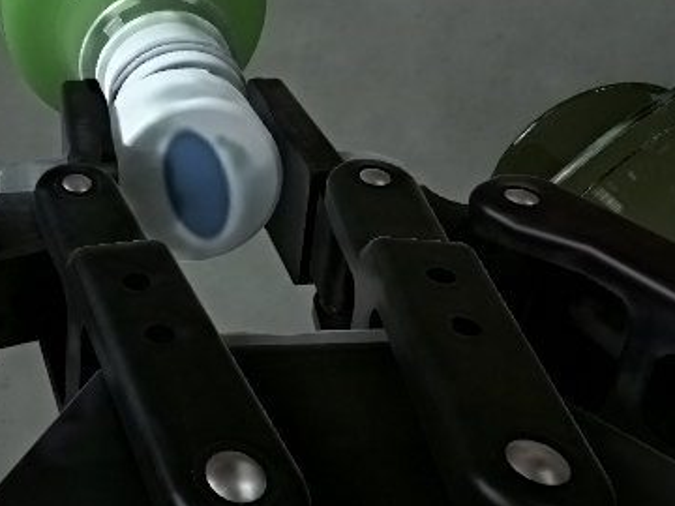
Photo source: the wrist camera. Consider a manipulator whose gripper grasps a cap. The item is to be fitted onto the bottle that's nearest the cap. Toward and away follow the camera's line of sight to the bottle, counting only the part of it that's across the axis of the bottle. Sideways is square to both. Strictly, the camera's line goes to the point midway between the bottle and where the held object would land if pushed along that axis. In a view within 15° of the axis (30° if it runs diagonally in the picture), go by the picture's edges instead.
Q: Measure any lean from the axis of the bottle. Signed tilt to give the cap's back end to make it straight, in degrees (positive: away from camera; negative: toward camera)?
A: +10°

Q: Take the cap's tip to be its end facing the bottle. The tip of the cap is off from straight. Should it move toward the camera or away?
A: toward

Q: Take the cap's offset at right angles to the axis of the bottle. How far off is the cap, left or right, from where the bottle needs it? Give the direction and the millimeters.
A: 3 mm left

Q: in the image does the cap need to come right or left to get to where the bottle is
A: right

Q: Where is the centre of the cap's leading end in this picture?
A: (178, 146)

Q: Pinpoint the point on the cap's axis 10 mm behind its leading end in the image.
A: (188, 168)

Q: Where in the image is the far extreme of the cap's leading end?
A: (208, 212)

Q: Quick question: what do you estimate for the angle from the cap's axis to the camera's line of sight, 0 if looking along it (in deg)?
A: 25

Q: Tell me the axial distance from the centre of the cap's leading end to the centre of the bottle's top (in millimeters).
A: 7

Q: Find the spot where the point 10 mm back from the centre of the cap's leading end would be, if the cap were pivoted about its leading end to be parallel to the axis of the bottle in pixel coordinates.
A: (191, 177)

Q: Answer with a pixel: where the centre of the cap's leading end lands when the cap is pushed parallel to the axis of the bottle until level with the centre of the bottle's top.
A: (169, 127)
